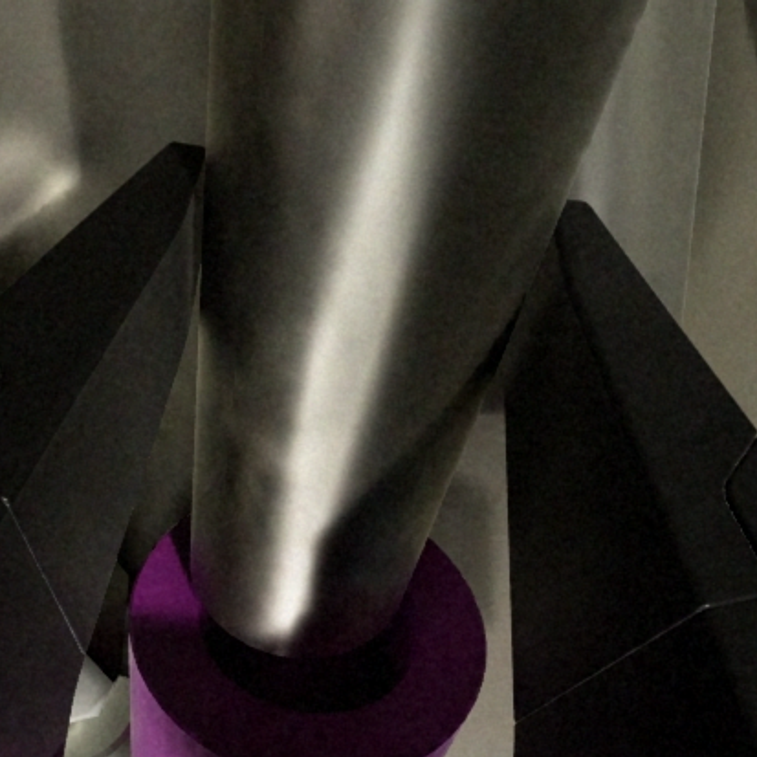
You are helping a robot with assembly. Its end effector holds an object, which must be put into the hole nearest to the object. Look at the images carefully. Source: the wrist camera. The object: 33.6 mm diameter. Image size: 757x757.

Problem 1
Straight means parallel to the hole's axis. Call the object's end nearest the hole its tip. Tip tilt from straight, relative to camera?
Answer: 5° away from the camera.
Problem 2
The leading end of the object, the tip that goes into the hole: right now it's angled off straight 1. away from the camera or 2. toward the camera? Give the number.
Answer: 1
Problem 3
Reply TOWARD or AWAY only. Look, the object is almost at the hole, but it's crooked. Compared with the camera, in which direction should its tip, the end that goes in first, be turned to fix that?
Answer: TOWARD
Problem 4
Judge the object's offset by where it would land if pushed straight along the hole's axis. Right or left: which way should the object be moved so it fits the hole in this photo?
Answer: right
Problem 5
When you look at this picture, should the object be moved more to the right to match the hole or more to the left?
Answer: right
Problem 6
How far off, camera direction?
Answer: 6.9 mm too far from the camera.
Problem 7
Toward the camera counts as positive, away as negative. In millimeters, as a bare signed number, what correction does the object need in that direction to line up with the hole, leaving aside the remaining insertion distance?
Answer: 6.9
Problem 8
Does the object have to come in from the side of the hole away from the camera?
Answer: Yes
